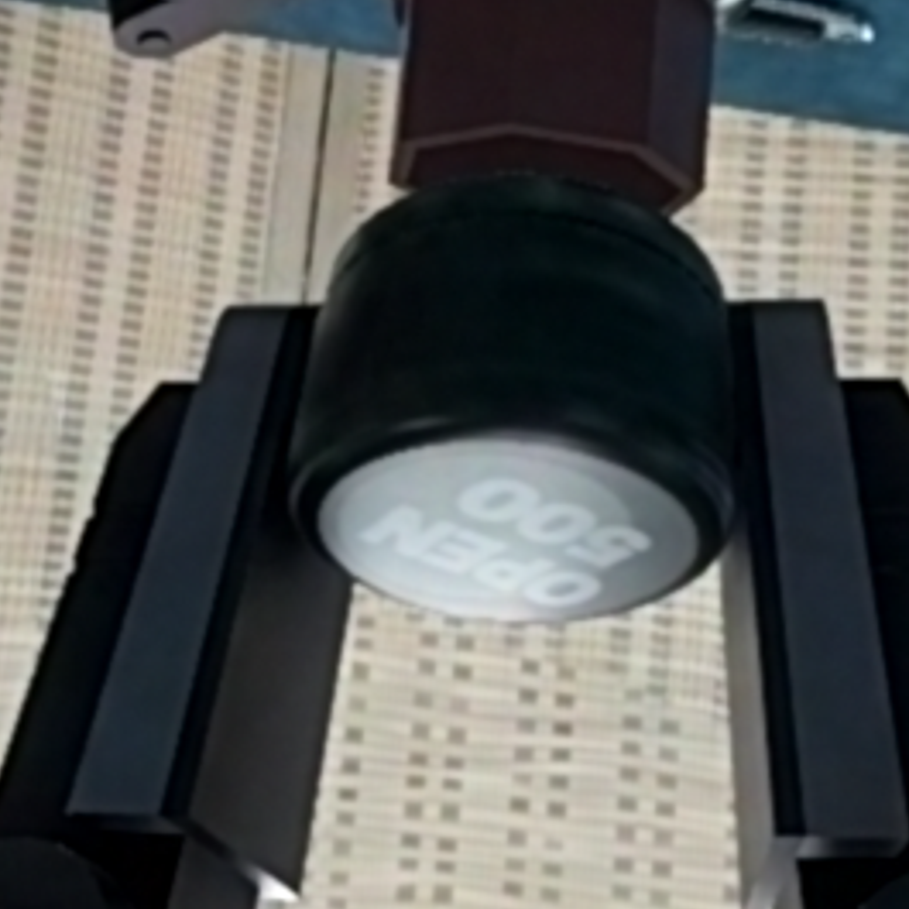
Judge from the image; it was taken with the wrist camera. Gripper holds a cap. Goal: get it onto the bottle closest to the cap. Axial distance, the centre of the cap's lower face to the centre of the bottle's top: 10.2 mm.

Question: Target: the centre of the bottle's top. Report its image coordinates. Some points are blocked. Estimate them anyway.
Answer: (542, 187)
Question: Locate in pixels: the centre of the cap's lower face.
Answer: (527, 317)
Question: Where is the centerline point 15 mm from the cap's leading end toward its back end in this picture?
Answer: (514, 490)
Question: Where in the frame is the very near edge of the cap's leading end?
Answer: (538, 170)
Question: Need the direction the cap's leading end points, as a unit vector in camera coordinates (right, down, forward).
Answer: [0.05, -0.82, 0.57]
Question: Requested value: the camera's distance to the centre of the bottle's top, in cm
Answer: 8.3 cm
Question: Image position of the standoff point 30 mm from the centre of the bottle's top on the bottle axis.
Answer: (510, 583)
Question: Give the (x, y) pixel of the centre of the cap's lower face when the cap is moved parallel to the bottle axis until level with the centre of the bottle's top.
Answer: (538, 186)
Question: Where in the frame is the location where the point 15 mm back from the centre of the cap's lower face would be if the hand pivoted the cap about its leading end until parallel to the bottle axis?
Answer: (510, 517)
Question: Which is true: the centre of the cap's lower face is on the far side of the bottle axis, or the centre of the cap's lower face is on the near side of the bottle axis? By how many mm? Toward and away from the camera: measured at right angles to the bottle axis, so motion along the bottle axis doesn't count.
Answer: Near side, 0.2 mm
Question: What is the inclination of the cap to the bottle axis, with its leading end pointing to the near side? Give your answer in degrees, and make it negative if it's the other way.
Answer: -27
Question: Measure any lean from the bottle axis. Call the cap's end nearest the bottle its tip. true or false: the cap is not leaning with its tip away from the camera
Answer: false
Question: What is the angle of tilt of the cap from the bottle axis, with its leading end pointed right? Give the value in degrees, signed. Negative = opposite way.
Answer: 0
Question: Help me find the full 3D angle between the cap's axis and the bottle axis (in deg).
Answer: 27 degrees
